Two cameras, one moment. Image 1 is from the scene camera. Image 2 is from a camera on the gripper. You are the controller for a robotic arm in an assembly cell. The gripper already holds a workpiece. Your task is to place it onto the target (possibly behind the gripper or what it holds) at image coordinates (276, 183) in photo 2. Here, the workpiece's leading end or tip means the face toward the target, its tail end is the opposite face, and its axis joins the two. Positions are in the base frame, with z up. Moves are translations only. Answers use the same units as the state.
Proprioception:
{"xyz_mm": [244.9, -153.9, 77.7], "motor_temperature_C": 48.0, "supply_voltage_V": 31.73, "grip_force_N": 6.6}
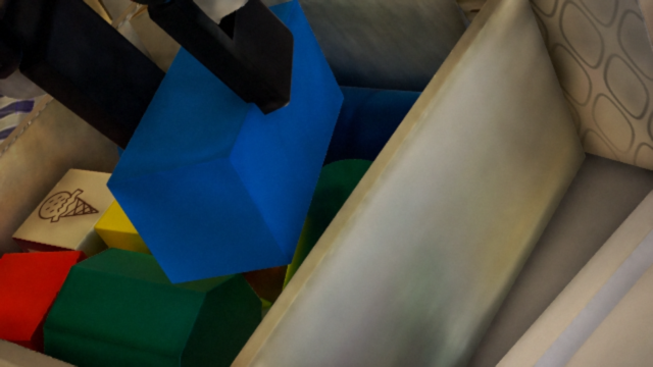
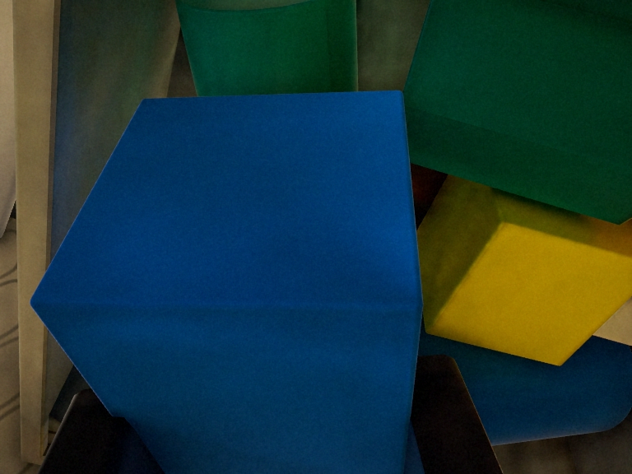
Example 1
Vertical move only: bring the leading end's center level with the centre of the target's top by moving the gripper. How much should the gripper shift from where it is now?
[0.0, 0.0, -20.6]

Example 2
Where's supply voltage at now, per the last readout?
31.73 V

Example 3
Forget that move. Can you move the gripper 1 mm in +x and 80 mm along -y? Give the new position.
[245.9, -233.9, 77.7]
